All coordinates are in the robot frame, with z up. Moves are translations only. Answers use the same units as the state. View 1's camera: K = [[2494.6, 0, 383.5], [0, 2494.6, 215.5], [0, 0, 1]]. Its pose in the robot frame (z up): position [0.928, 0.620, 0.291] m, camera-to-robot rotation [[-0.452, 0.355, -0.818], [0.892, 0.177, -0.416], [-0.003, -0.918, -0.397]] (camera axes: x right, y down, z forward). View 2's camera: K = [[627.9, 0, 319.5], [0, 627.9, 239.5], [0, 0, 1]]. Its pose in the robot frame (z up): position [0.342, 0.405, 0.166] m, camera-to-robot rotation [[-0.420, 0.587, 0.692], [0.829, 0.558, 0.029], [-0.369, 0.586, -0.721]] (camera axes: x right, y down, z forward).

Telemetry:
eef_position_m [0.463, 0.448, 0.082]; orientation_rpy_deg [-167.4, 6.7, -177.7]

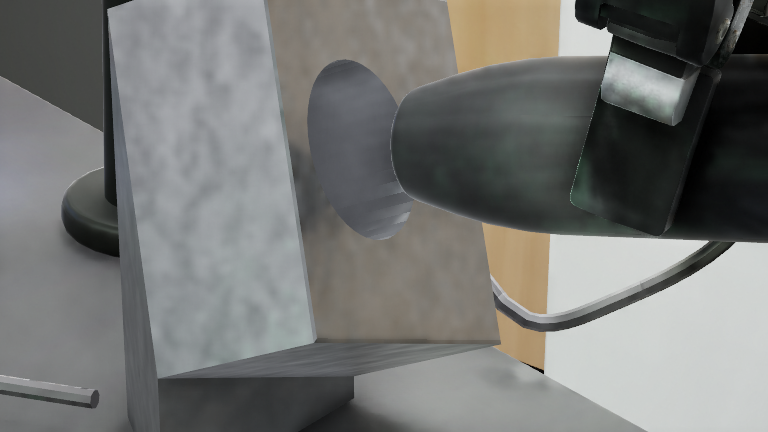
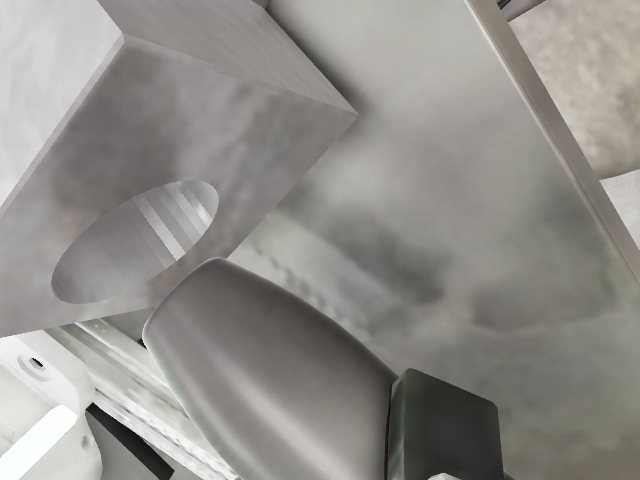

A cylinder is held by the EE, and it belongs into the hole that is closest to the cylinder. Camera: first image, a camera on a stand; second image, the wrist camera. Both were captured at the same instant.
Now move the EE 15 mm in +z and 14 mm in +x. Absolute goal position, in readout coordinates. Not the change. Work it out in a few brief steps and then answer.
Now at [0.463, 0.448, 0.082]
Move by [0.014, 0.000, 0.015]
x: 0.463 + 0.014 = 0.477
y: 0.448 + 0.000 = 0.448
z: 0.082 + 0.015 = 0.097
So: [0.477, 0.448, 0.097]

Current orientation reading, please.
[-167.4, 6.7, -177.7]

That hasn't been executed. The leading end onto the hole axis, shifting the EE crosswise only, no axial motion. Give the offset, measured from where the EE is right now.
[-0.002, -0.001, 0.001]
